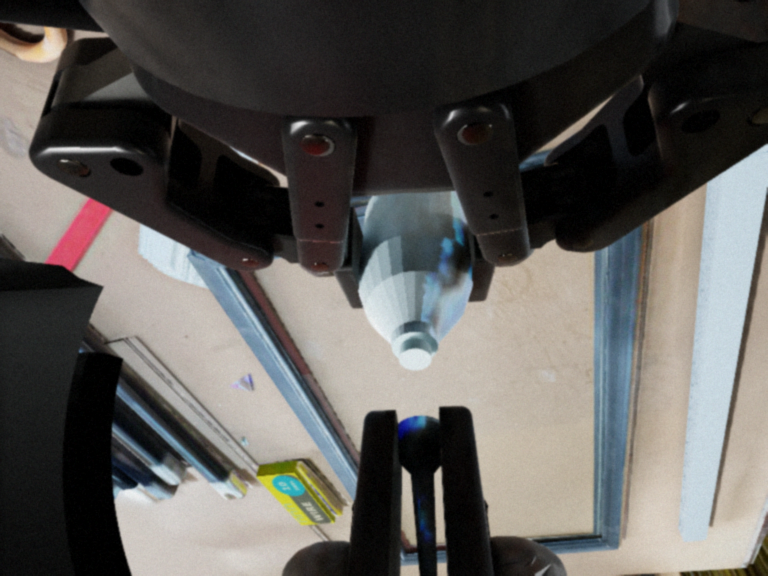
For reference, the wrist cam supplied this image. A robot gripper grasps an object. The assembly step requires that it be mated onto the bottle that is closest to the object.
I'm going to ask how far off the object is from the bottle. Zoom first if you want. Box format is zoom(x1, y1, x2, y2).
zoom(220, 196, 600, 576)
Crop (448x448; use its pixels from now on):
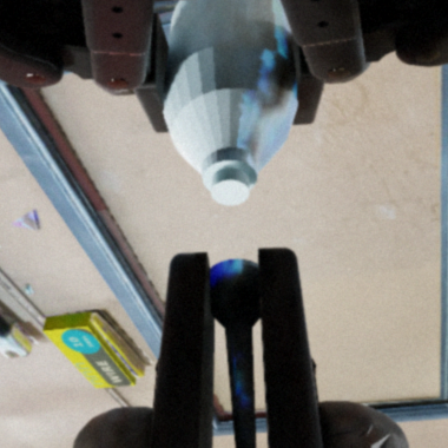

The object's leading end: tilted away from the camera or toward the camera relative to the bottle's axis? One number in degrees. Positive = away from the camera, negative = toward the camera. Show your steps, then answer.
If it were straight, the object would be seen about 58° from end-on
It's seen about 51° from end-on
Its tail end leans 58 - 51 = 7° toward the camera, so its leading end points away from the camera
So: 7

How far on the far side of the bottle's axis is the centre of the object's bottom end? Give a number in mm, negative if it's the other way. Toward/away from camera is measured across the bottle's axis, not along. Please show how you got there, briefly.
Leading end at (235, 281), bottle at (230, 193)
Gap along the axis ≈ 25.7 mm
Pushed straight on, it lands at (233, 181)
Its miss has a component of 11.3 px toward the camera
Scale that way ≈ 2.92 px/mm
Offset = 11.3 / 2.92 = 3.9 mm
So: -3.9

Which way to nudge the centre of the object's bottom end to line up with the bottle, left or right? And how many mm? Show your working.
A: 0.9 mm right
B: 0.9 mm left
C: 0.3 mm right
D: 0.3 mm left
Leading end at (235, 281), bottle at (230, 193)
Gap along the axis ≈ 25.7 mm
Pushed straight on, it lands at (233, 181)
Its miss has a component of 3.9 px right
Scale that way ≈ 4.37 px/mm
Offset = 3.9 / 4.37 = 0.9 mm
So: B

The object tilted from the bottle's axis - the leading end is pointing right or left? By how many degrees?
Left, 2 degrees
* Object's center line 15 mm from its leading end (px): (240, 353)
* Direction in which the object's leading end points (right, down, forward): [0.01, -0.56, 0.83]
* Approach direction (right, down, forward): [0.04, -0.65, 0.76]
